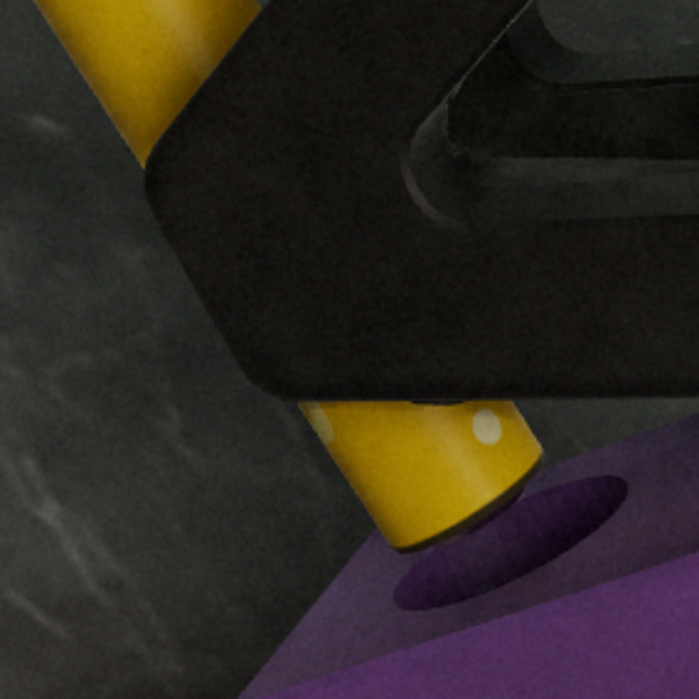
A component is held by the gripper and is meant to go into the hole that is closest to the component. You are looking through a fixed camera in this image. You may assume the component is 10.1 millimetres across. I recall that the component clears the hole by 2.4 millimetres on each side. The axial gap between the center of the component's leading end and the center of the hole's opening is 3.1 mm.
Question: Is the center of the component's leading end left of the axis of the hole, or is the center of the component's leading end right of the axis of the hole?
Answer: left
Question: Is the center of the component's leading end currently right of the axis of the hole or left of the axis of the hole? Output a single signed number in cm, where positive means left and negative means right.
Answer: +0.09
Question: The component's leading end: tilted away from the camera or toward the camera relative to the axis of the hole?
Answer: toward
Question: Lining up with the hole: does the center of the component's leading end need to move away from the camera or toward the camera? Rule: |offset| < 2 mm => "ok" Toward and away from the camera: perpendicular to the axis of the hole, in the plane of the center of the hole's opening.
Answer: away
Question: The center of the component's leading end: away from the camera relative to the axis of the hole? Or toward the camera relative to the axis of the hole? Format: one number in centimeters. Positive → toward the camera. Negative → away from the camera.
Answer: +0.32
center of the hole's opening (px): (509, 542)
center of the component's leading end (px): (478, 516)
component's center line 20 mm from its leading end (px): (284, 216)
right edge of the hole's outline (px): (626, 482)
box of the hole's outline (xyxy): [392, 475, 628, 610]
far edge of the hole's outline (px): (493, 512)
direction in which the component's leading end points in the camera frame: [0.54, 0.80, 0.24]
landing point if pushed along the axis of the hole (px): (502, 563)
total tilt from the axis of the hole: 7°
